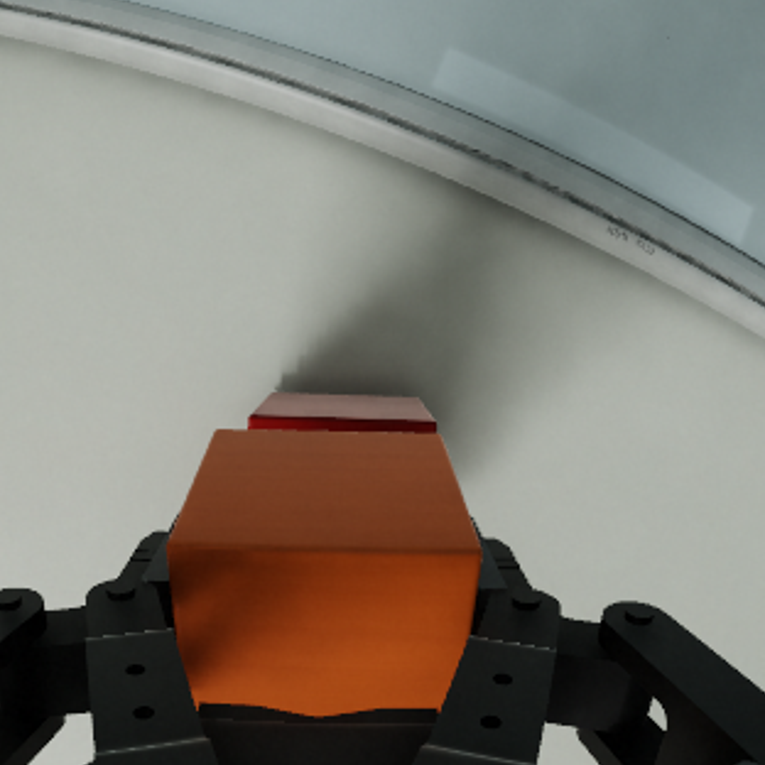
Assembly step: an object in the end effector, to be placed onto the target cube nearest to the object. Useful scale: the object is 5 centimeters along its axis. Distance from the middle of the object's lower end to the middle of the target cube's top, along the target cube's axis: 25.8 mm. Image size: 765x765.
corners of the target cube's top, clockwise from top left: [247, 415], [438, 422], [425, 597], [247, 591]
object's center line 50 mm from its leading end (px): [322, 671]
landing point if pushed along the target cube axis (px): [329, 499]
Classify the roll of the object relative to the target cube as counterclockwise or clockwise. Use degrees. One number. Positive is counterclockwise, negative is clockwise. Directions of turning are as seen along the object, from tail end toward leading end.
0
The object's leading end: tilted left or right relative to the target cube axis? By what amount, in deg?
left, 2°
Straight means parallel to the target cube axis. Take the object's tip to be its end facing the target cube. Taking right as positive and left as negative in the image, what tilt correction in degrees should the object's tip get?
2°
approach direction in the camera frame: [0.03, -0.20, 0.98]
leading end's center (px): [326, 529]
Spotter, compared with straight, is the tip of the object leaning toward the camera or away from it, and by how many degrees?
Toward the camera, 11°
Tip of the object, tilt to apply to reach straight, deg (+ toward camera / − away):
-11°
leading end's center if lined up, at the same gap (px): [337, 541]
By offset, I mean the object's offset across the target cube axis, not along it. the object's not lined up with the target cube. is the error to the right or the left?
to the left
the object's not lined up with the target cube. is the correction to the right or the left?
to the right
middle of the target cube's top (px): [339, 510]
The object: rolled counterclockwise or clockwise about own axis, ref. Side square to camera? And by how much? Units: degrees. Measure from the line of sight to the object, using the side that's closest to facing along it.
counterclockwise, 1°
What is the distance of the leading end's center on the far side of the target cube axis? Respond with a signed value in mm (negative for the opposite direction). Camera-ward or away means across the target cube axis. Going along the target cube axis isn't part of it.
-2.8
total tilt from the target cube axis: 12°
